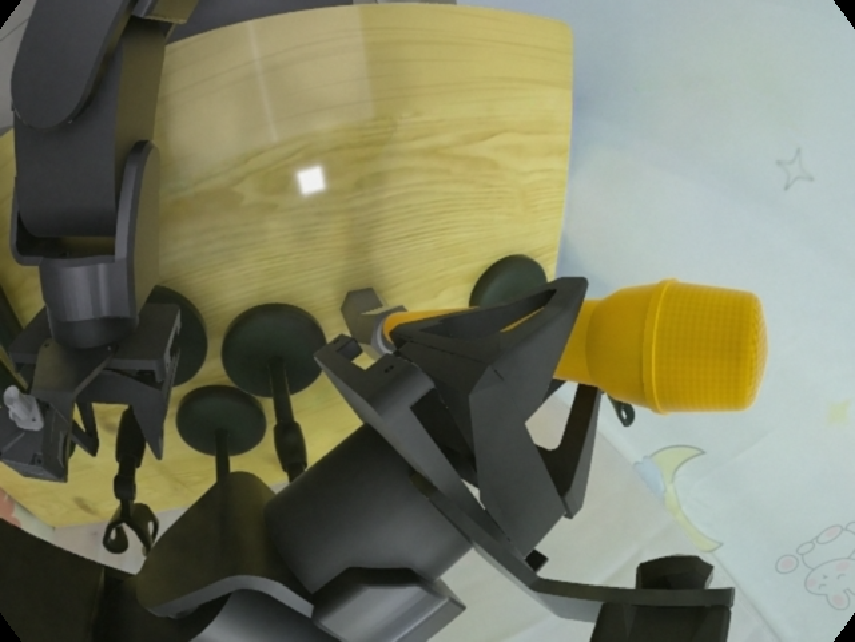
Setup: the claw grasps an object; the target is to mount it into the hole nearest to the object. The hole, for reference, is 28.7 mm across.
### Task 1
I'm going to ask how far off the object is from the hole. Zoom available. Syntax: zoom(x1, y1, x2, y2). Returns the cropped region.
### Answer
zoom(330, 270, 470, 410)
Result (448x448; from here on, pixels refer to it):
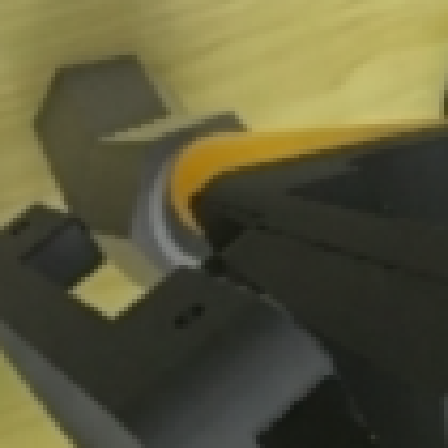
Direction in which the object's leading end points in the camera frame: [-0.53, -0.02, 0.85]
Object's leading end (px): (212, 185)
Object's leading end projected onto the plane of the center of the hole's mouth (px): (193, 184)

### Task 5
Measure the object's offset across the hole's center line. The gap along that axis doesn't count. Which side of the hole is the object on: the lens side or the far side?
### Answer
the lens side
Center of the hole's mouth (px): (214, 206)
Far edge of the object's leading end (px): (255, 189)

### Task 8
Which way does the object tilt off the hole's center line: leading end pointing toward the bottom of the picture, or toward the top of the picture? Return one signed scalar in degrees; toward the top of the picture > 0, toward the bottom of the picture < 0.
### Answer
0
